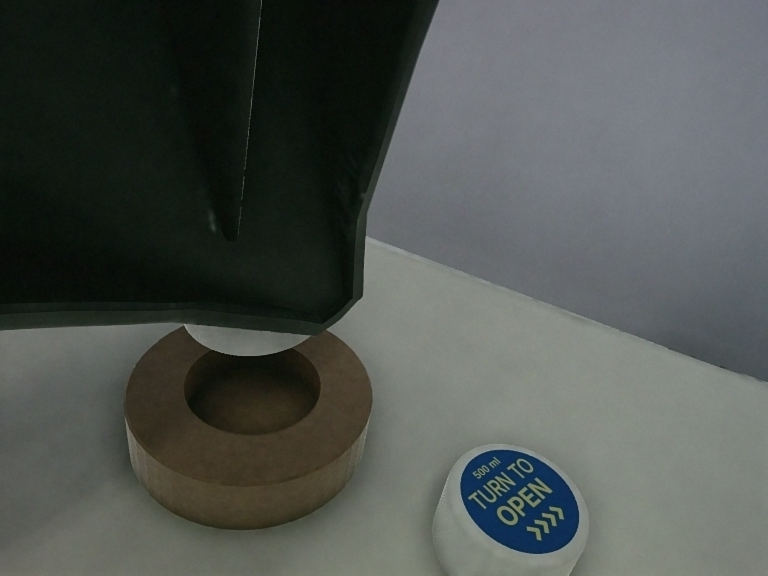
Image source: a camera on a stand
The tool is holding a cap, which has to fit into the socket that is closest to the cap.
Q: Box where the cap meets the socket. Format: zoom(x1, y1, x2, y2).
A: zoom(120, 250, 400, 530)
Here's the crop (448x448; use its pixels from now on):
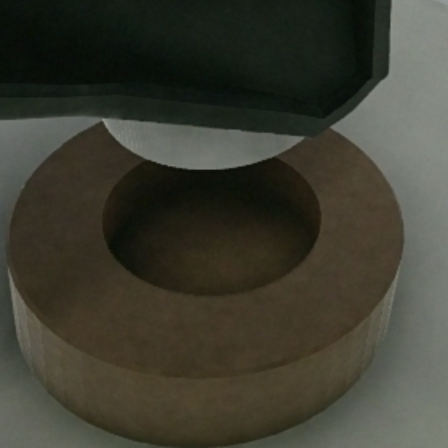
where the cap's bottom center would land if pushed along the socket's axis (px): (213, 213)
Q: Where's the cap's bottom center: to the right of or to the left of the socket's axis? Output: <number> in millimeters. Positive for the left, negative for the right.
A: 0.2
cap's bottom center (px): (218, 87)
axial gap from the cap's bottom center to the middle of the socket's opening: 22.8 mm
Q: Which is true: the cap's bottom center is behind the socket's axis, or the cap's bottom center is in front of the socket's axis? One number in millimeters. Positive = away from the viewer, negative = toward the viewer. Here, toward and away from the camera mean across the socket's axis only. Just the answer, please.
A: 0.0
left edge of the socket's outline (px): (102, 212)
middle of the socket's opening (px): (214, 213)
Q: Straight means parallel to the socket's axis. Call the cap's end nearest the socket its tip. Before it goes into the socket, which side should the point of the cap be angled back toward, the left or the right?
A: It should be angled back toward the left.
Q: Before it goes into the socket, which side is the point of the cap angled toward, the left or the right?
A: It's angled toward the right.
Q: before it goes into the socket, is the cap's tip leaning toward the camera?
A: no
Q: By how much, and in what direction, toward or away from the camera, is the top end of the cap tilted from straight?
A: 4° toward the camera
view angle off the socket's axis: 46°
